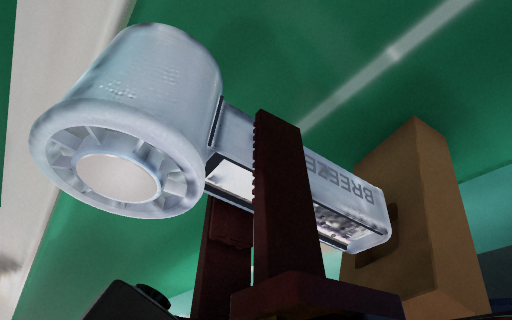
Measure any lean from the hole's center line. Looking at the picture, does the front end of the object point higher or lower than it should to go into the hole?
higher
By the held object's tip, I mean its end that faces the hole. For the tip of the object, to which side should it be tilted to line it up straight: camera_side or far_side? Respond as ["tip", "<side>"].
["tip", "camera_side"]
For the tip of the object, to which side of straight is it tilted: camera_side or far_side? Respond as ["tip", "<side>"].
["tip", "far_side"]
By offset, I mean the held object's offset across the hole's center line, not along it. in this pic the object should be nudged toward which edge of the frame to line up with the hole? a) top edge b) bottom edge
b
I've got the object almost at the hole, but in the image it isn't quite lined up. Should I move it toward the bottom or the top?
bottom
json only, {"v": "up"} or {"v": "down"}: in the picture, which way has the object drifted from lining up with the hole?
{"v": "up"}
